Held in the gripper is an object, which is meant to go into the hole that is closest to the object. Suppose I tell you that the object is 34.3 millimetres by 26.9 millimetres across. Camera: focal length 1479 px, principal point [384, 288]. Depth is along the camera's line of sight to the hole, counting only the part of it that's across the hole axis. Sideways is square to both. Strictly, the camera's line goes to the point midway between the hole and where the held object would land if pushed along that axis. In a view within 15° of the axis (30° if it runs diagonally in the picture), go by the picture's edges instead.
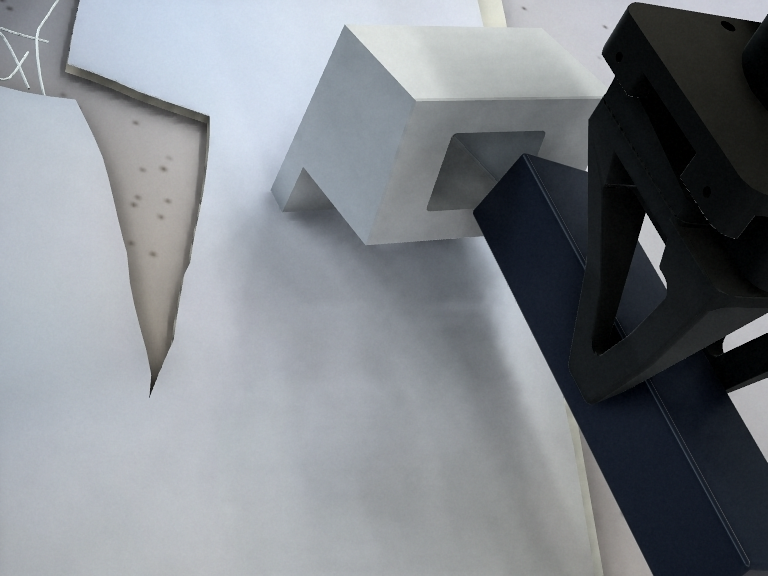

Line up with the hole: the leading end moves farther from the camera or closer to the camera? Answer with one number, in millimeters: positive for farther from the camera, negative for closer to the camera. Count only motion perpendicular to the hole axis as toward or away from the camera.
-16
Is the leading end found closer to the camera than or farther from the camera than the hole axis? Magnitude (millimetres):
farther, 16 mm
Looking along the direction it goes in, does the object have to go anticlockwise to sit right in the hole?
Yes
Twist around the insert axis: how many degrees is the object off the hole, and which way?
14.3°, clockwise
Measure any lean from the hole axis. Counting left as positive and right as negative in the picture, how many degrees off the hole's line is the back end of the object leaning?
12.2°
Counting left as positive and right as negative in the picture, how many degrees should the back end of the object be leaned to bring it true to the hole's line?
-12.2°
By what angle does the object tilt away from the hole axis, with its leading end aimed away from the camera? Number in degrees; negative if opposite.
-1.4
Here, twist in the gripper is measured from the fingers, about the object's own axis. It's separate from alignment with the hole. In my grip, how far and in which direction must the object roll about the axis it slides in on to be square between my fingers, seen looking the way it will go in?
11.4° counterclockwise
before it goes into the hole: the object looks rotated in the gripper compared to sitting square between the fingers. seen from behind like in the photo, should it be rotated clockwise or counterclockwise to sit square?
counterclockwise
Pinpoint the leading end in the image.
[535, 192]
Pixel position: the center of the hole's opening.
[486, 170]
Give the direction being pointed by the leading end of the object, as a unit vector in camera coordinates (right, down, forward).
[-0.32, -0.74, 0.59]
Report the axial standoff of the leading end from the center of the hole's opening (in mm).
6 mm
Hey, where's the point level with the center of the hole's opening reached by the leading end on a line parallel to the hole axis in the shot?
[525, 181]
